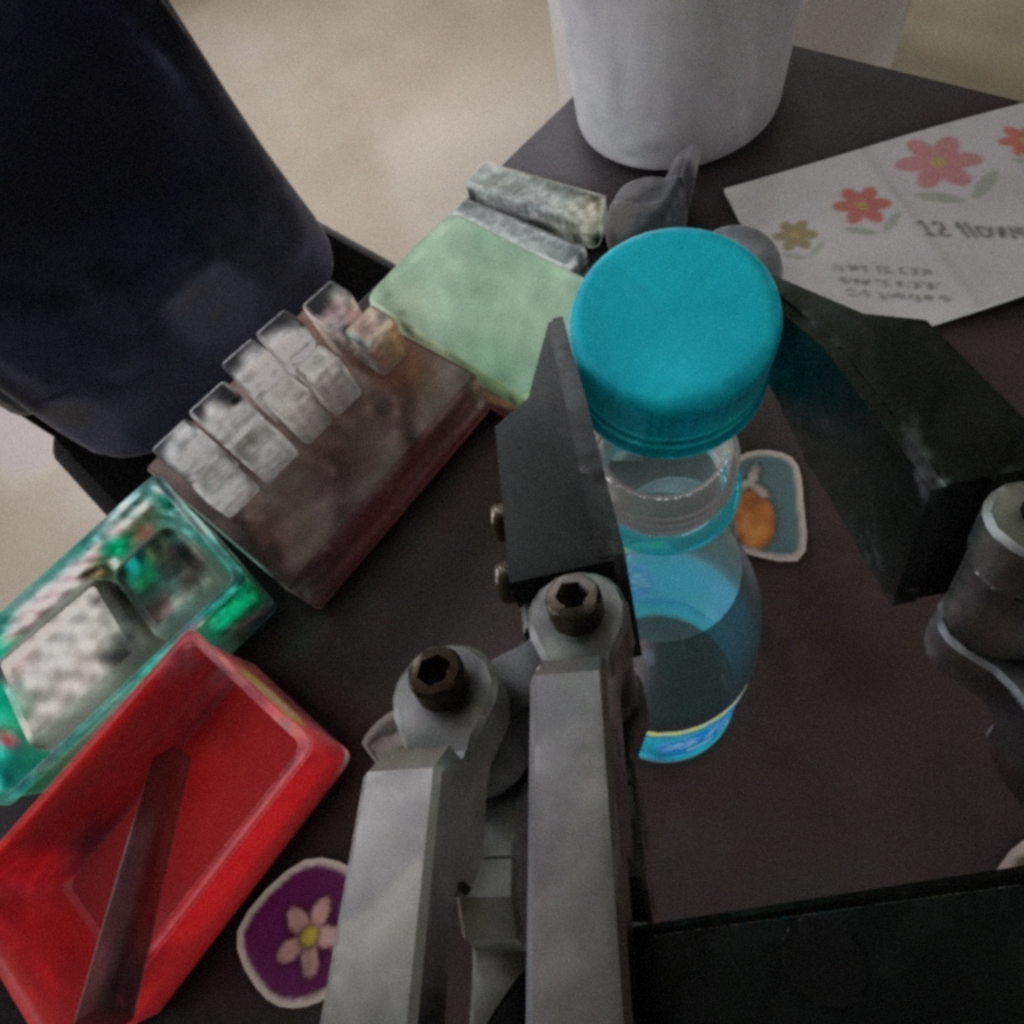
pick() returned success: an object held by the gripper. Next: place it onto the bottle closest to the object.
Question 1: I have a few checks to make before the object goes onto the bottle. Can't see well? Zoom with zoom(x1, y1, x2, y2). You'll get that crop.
zoom(460, 190, 880, 610)
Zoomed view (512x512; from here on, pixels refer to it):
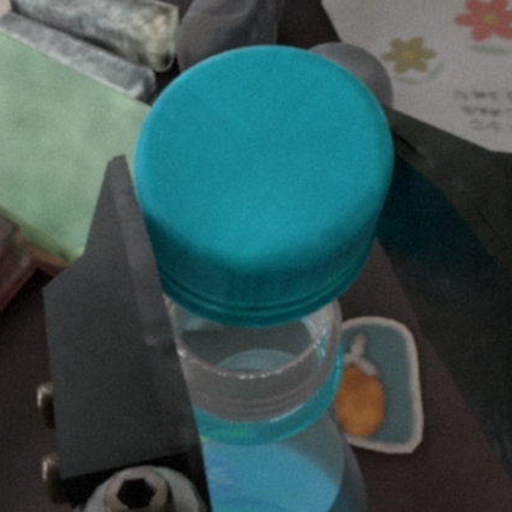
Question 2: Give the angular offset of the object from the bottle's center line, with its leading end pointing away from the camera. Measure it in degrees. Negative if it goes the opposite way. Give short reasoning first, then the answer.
Leading end at [251, 218]
10 mm back along its center line: [256, 180]
If it were straight, that would be at [253, 168]
The difference has a component of 11.5 px nearer to the camera
At about 6.36 px/mm, that's 11.5 / 6.36 = 1.8 mm
Its upper end leans asin(1.8 / 10) = 10° that way, so its leading end points further from the camera
Final answer: 10
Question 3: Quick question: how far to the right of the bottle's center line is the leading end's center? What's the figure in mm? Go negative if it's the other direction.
0.2
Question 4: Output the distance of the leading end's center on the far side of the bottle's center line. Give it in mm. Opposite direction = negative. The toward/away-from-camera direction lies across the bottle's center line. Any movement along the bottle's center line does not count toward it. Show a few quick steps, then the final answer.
Leading end at [251, 218], bottle at [246, 306]
Gap along the axis ≈ 7.9 mm
Pushed straight on, it lands at [250, 251]
Its miss has a component of 54.8 px further from the camera
Scale that way ≈ 5.92 px/mm
Offset = 54.8 / 5.92 = 9.3 mm
Final answer: 9.3
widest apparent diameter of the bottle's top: 176 px
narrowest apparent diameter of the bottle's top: 147 px
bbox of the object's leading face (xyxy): [133, 114, 375, 329]
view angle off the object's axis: 27 degrees
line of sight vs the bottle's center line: 31 degrees
